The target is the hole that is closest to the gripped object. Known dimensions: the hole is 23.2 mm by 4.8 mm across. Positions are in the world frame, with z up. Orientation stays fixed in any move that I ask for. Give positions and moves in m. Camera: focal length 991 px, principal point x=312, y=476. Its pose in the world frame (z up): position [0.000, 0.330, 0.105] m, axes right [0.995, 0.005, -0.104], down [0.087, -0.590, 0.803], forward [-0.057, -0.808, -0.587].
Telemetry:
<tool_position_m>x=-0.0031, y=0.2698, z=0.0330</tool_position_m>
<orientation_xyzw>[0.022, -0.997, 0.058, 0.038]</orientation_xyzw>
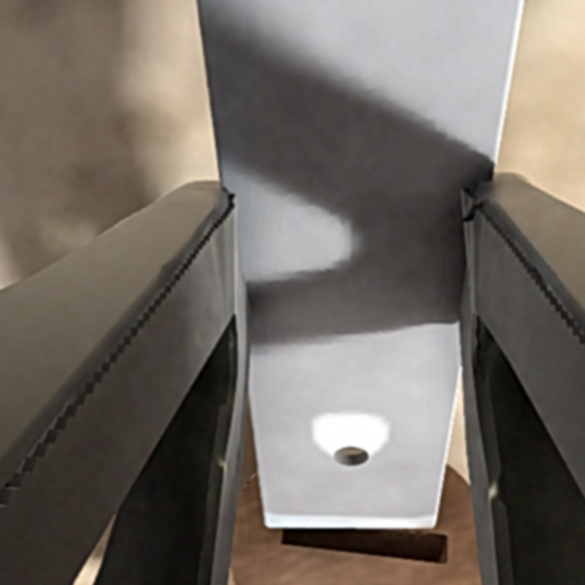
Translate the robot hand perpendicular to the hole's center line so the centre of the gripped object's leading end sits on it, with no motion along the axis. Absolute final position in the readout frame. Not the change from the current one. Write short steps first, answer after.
Now at x=-0.0031, y=0.2698, z=0.0330
Move by x=0.0026, y=-0.0002, z=-0.0001
x: -0.0031 + 0.0026 = -0.0005
y: 0.2698 - 0.0002 = 0.2696
z: 0.0330 - 0.0001 = 0.0329
Answer: x=-0.0005, y=0.2696, z=0.0329
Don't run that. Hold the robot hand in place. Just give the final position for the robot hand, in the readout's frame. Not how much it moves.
x=-0.0031, y=0.2698, z=0.0330
